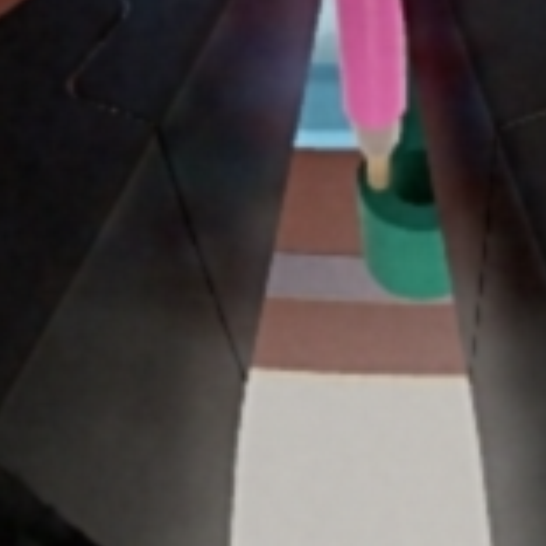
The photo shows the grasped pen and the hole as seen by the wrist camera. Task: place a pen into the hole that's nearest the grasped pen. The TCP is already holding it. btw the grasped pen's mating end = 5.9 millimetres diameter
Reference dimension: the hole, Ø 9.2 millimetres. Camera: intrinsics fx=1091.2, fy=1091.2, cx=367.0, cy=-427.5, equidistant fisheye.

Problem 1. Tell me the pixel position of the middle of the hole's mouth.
(422, 176)
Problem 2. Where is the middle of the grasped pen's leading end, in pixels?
(379, 181)
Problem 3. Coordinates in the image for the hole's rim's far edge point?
(421, 148)
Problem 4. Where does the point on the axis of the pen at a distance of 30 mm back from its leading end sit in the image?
(371, 50)
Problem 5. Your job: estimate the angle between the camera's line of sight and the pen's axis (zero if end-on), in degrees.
30°
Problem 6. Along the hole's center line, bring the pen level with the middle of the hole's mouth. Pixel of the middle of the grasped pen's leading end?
(379, 184)
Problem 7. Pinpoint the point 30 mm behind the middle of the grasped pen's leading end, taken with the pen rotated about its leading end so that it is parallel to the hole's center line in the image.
(371, 49)
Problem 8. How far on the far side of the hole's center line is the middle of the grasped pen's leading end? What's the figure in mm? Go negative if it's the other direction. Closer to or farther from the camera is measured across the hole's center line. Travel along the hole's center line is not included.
-0.9
